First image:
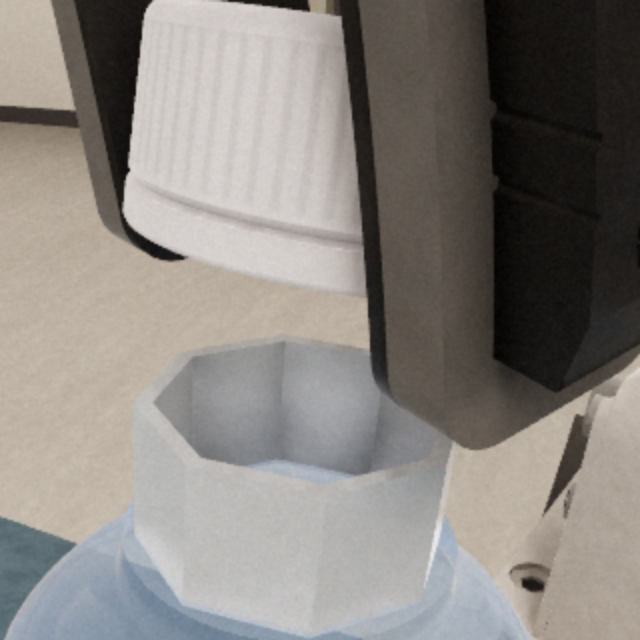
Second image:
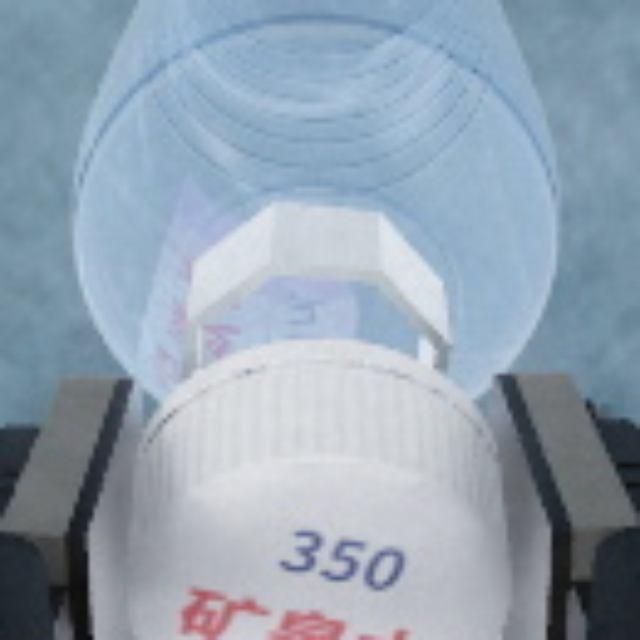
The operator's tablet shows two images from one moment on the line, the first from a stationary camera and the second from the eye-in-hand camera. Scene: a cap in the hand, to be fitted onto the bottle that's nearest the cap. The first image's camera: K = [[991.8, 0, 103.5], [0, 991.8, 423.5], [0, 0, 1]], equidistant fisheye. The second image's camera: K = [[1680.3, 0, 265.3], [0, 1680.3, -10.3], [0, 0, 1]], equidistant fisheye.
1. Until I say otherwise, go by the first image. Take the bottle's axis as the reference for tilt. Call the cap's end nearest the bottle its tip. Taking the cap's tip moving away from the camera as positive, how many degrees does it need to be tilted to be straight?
5°
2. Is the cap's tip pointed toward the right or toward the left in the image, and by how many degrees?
Toward the left, 5°
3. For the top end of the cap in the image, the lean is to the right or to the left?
right
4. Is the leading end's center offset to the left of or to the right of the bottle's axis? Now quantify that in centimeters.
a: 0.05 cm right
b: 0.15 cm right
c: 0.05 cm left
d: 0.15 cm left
b
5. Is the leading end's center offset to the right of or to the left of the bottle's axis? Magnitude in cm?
Right, 0.15 cm
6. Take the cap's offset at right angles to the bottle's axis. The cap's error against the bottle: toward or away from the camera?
Away
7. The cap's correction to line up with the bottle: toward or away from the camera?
Toward
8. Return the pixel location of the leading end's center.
[334, 237]
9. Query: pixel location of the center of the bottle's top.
[302, 402]
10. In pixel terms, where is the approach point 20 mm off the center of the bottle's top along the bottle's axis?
[317, 163]
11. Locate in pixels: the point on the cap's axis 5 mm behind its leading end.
[343, 174]
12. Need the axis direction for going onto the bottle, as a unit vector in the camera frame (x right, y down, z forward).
[0.02, 0.87, 0.49]
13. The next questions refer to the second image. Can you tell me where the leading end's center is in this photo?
[316, 480]
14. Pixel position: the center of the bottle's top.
[313, 381]
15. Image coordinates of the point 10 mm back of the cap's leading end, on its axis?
[318, 556]
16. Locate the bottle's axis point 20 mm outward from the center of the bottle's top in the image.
[311, 498]
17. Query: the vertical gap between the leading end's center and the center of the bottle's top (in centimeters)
1.38 cm
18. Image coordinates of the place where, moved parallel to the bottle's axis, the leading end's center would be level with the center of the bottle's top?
[317, 402]
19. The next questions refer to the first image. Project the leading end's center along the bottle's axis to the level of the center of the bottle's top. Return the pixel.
[321, 394]
